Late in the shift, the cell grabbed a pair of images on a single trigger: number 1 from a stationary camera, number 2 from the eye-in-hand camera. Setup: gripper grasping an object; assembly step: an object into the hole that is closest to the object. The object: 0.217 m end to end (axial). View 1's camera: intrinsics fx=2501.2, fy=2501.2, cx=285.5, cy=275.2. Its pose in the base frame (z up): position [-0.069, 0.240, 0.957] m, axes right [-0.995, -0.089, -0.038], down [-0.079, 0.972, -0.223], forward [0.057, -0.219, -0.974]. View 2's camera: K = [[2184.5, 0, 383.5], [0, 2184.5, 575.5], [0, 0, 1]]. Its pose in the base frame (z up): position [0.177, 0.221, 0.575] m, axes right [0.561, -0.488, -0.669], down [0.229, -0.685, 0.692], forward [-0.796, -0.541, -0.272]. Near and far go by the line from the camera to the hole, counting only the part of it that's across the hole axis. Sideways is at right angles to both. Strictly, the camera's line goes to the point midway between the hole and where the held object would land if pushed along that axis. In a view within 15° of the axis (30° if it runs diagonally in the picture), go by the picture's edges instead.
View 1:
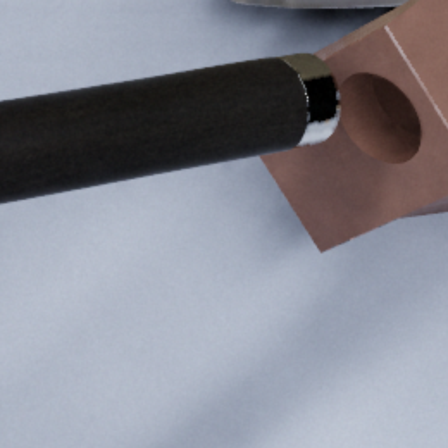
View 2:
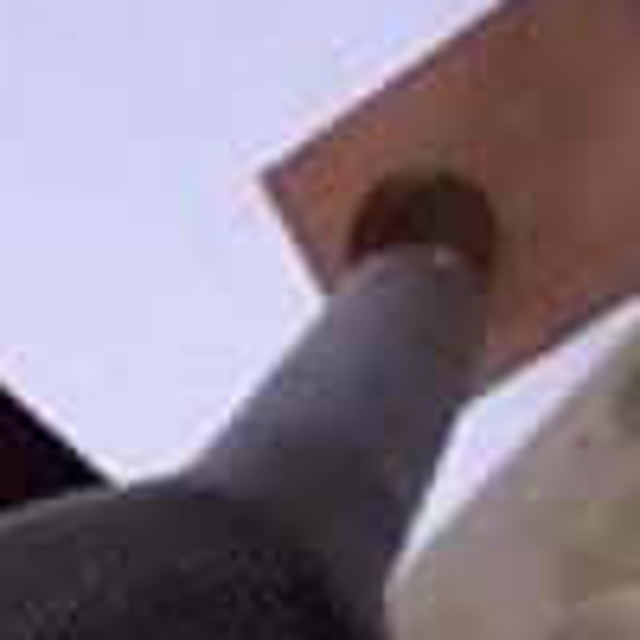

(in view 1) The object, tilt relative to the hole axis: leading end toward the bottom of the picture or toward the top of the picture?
down
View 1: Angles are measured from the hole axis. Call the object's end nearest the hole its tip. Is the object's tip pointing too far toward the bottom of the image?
Yes
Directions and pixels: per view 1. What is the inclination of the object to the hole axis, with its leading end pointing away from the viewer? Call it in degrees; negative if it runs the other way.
-0.9
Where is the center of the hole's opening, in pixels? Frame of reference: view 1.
(378, 118)
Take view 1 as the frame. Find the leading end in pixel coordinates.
(315, 97)
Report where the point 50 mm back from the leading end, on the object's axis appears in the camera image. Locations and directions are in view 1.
(108, 132)
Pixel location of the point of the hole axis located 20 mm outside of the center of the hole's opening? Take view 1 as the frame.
(320, 162)
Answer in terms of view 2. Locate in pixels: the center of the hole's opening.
(422, 242)
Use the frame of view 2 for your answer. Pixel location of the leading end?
(416, 316)
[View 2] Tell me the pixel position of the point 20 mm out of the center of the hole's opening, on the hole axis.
(363, 225)
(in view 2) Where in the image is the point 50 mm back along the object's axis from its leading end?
(352, 411)
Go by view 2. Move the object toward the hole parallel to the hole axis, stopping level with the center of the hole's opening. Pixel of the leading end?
(453, 324)
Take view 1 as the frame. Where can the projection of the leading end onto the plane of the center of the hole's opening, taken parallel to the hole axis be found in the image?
(354, 68)
